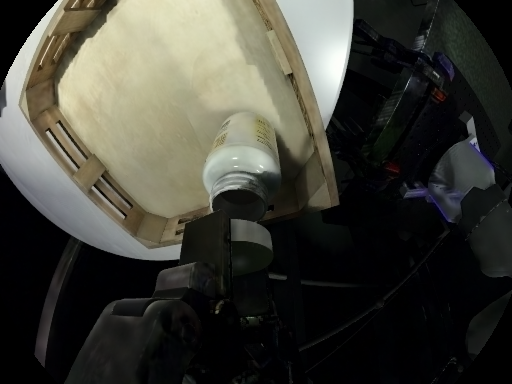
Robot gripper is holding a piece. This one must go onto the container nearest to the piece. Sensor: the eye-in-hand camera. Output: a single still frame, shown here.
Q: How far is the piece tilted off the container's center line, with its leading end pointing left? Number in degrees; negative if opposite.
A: 7.3
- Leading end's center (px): (233, 242)
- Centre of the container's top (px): (238, 208)
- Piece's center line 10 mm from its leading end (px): (233, 259)
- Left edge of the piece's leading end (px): (195, 241)
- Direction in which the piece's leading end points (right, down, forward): [-0.11, -0.68, 0.72]
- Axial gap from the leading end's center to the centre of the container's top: 23.8 mm
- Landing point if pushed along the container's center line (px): (237, 208)
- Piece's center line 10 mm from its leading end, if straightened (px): (231, 259)
